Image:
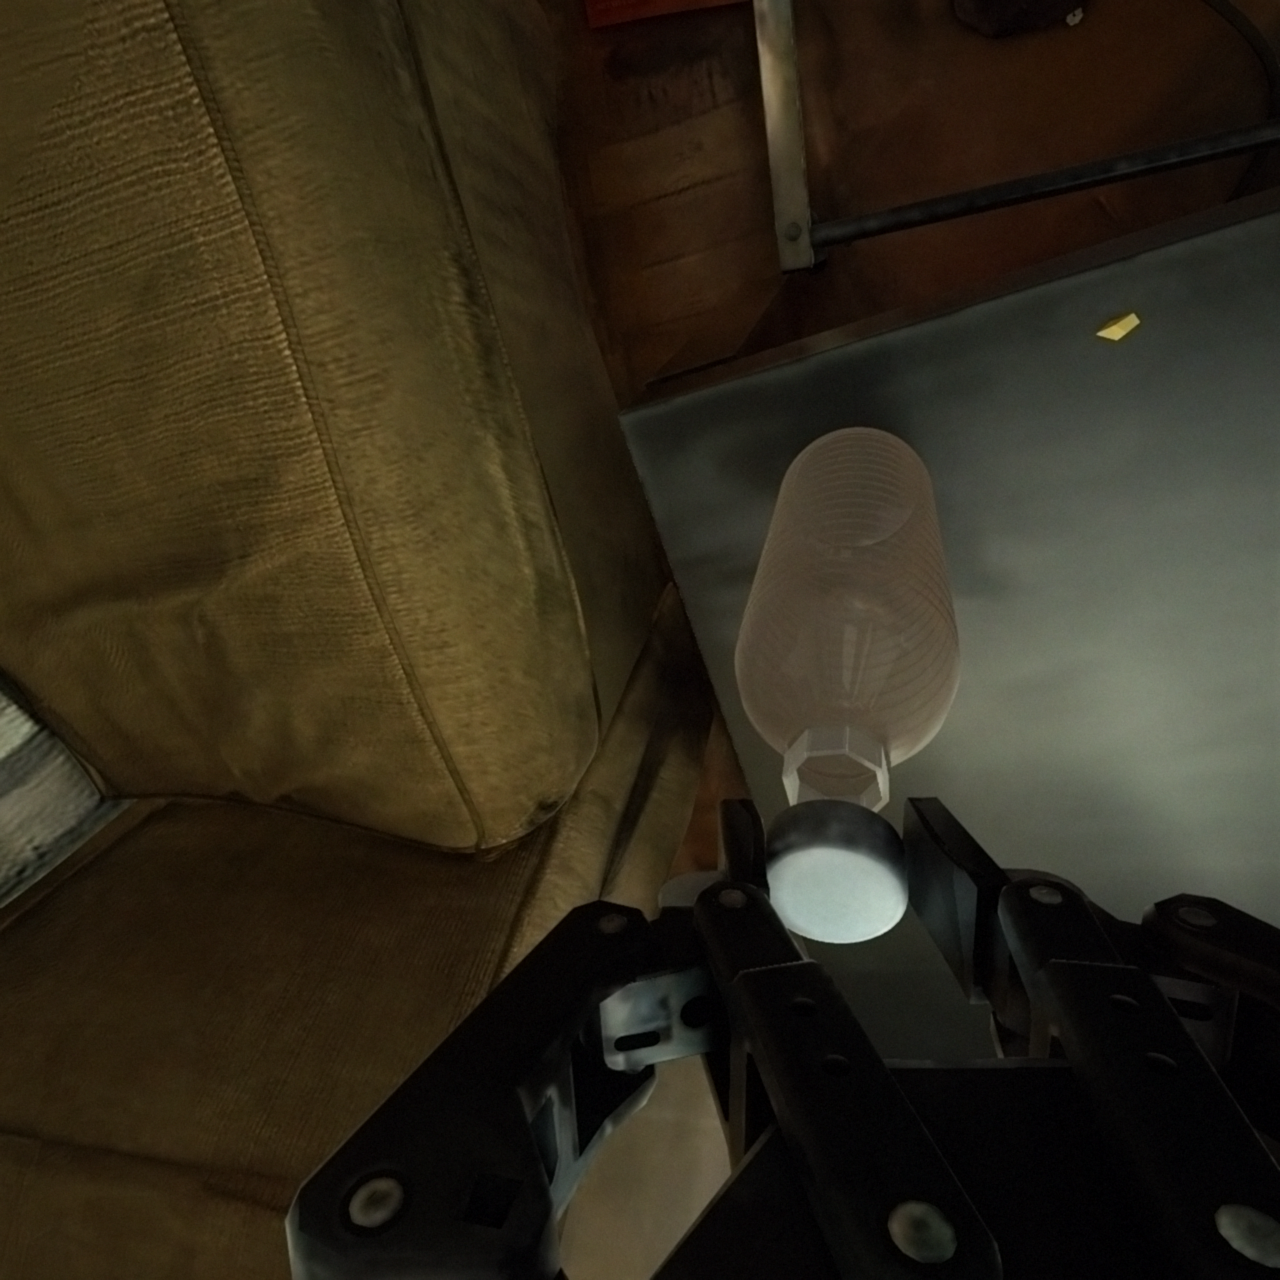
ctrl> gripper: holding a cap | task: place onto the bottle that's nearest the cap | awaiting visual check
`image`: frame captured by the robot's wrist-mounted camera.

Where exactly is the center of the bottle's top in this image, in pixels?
[834, 789]

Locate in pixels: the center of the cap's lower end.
[831, 850]

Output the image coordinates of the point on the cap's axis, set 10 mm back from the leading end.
[830, 886]

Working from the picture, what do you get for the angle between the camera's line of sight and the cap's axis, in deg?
46°

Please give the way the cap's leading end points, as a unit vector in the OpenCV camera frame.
[0.23, -0.51, 0.83]

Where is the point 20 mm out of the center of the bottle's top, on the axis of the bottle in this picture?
[831, 852]

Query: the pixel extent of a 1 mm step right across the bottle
4.4

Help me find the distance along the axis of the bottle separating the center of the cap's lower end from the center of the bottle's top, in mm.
17.6 mm

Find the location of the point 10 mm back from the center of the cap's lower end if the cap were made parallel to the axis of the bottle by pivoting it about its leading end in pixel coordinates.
[830, 886]

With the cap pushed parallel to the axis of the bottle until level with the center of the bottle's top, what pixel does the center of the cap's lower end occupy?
[834, 795]

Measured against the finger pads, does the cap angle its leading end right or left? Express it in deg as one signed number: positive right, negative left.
12

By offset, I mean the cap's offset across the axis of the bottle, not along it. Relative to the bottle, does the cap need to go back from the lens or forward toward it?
Forward toward the lens, 1.9 mm.
